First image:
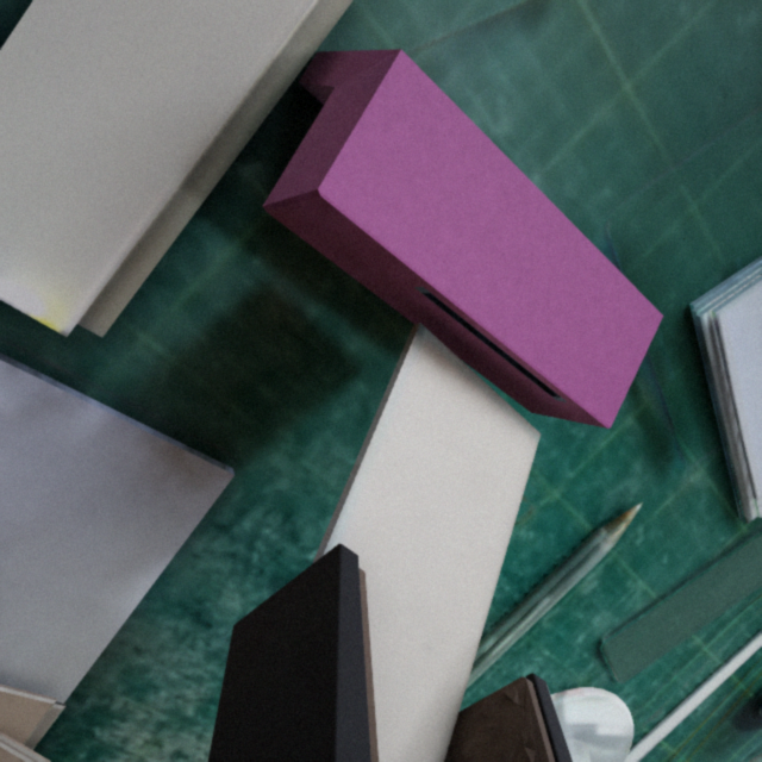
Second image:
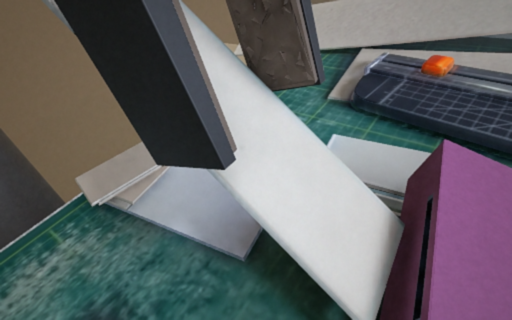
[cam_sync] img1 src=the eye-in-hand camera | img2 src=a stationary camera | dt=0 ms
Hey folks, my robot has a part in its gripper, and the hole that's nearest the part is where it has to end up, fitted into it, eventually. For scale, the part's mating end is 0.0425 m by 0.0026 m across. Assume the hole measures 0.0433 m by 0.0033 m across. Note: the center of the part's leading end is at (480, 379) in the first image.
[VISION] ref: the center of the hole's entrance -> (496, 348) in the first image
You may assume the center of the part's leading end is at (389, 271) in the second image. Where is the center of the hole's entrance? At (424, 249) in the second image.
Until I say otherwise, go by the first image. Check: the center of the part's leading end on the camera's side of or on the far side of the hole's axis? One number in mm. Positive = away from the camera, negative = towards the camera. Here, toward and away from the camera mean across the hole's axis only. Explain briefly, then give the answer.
The first image: leading end at (480, 379), hole at (496, 348)
The second image: leading end at (389, 271), hole at (424, 249)
Let g be the gap along the axis, d the offset away from the first image's camera, and s the offset to the right in the first image
s ≈ 0.2 mm
In the first image it looks 7.9 mm out along the axis: 0.96 g + 0.29 d = 7.9
In the second image it looks 11.0 mm across the axis (down is positive): 0.98 d + 0.22 s = 11.0
Solving: g = 4.9 mm, d = 11.2 mm
Final answer: 11.2
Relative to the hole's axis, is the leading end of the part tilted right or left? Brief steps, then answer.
Leading end at (480, 379)
50 mm back along its center line: (409, 583)
If it were straight, that would be at (377, 579)
The difference has a component of 28.3 px right
At about 4.92 px/mm, that's 28.3 / 4.92 = 5.8 mm
Its rear end leans asin(5.8 / 50) = 7° that way, so its leading end points left
Final answer: left
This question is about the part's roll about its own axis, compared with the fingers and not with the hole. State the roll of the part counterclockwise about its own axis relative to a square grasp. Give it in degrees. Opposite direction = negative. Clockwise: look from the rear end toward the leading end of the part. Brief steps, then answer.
Across its leading end, its midline runs from (417, 323) to (538, 430)
Square in the fingers, that would run from (418, 323) to (536, 430)
So it's rolled about 1° counterclockwise
Final answer: 1
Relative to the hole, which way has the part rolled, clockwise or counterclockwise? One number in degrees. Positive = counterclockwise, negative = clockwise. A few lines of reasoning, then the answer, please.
Across its leading end, its midline runs from (417, 323) to (538, 430)
Matched to the hole, that would run from (420, 322) to (534, 431)
So it's rolled about 3° counterclockwise
Final answer: 3
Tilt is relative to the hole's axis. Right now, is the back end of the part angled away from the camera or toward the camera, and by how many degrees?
Toward the camera, 20 degrees
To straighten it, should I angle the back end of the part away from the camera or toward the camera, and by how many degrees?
Away from the camera, 20 degrees
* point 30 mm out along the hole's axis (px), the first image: (432, 472)
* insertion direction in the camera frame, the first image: [0.47, -0.86, 0.17]
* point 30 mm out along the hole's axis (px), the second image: (331, 200)
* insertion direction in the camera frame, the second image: [0.87, 0.45, -0.20]
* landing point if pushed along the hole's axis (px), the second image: (404, 280)
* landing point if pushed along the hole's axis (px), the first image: (490, 361)
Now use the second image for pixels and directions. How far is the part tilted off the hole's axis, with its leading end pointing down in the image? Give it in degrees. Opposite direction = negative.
17
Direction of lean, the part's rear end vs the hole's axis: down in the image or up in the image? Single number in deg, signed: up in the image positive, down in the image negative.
17
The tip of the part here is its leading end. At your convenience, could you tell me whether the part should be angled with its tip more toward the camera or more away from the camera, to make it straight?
Toward
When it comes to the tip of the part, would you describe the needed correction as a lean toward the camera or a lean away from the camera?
Toward
